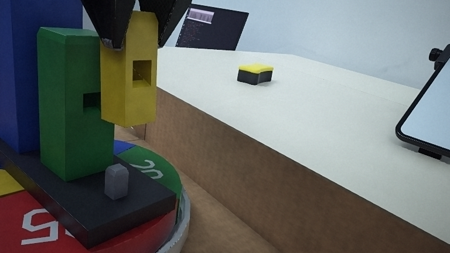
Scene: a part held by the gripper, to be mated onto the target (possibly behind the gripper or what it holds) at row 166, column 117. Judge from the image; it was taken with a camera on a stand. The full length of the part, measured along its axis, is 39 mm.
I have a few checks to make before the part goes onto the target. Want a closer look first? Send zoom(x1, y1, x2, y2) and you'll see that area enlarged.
zoom(0, 0, 200, 200)
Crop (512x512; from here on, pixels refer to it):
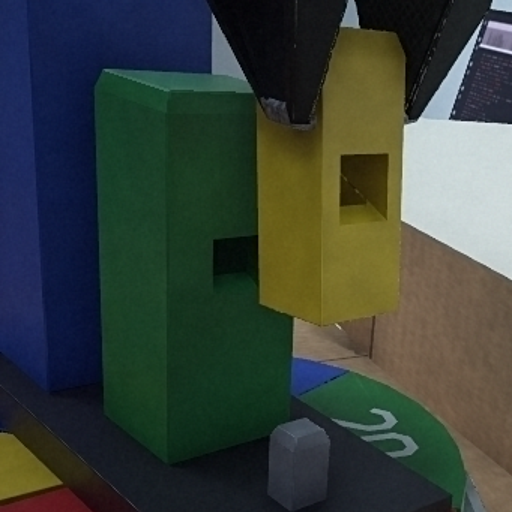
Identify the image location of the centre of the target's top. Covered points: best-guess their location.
(300, 426)
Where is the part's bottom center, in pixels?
(329, 307)
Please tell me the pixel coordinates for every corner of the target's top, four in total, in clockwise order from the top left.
(272, 424), (305, 414), (328, 429), (294, 439)
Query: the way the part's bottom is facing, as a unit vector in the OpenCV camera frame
[-0.08, 0.96, 0.28]
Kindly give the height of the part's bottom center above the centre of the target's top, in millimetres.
19.3
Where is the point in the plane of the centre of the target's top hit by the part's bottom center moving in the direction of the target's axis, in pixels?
(323, 427)
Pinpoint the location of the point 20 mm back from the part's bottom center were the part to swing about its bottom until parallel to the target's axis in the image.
(337, 171)
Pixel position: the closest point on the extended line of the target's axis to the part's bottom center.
(306, 306)
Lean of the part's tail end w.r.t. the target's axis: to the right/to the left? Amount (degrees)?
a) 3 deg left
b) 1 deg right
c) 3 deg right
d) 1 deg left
a
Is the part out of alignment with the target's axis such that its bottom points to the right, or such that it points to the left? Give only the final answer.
Right
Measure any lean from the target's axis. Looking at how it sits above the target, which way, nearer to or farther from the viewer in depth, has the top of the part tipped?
Away from the viewer
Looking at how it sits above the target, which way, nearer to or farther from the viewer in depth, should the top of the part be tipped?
Toward the viewer
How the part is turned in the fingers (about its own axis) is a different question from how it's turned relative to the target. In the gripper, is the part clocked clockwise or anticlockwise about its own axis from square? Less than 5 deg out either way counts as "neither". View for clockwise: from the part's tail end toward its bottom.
neither
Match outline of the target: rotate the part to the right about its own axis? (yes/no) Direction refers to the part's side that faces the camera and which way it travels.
No
